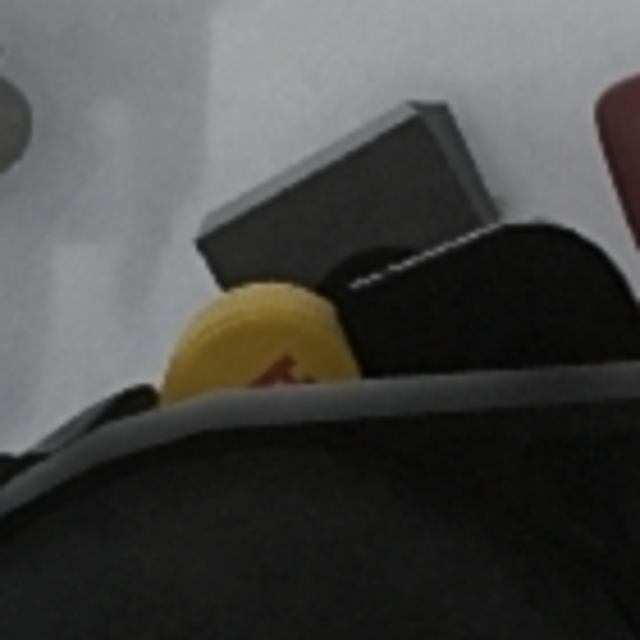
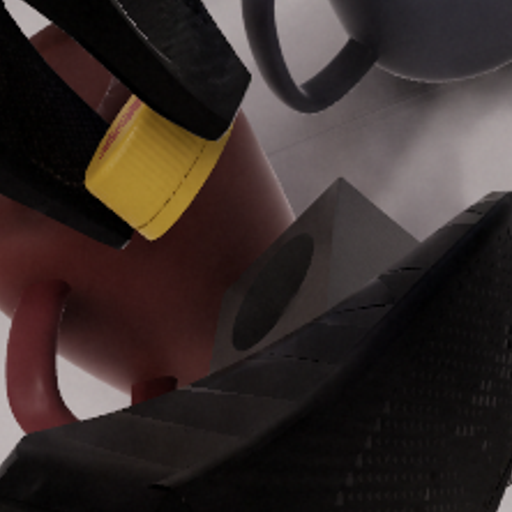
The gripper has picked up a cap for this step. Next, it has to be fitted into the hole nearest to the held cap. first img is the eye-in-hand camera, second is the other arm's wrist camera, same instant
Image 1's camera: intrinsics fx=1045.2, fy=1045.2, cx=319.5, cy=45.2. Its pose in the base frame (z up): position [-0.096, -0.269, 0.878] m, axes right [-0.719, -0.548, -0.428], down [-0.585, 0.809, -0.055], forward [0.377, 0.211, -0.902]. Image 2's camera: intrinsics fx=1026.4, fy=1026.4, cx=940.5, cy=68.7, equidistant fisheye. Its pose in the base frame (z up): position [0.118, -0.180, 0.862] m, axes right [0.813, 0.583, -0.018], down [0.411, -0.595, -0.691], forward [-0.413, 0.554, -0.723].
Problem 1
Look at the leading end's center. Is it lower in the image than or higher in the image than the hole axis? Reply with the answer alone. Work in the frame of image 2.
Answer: Higher

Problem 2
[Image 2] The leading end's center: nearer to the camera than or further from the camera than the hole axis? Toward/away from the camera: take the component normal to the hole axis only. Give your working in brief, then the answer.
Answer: Image 2: leading end at (189, 175), hole at (271, 291)
Image 1: leading end at (268, 383), hole at (389, 332)
Let g be the gap along the axis, d the offset away from image 2's camera, and s the offset downward in image 2
s ≈ -8.4 mm
In image 2 it looks 27.1 mm out along the axis: 0.95 g + 0.31 d + 0.01 s = 27.1
In image 1 it looks -20.1 mm across the axis (right is positive): 0.69 d + 0.72 s = -20.1
Solving: g = 35.3 mm, d = -20.4 mm
So: Nearer
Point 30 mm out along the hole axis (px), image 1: (407, 385)
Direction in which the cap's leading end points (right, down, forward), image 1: [-0.03, 0.03, 1.00]
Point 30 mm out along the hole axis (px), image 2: (171, 210)
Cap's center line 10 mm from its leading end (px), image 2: (151, 144)
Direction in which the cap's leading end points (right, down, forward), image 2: [0.47, 0.62, 0.63]
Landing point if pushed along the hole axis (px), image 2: (315, 278)
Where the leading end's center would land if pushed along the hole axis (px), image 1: (272, 321)

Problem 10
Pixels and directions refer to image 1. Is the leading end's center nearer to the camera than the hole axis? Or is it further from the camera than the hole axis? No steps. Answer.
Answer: Nearer

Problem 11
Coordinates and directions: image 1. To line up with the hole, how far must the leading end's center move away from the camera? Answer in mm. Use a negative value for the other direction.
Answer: 5.2

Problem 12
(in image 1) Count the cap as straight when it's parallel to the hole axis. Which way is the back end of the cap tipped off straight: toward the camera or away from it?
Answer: The back end is tipped toward the camera.
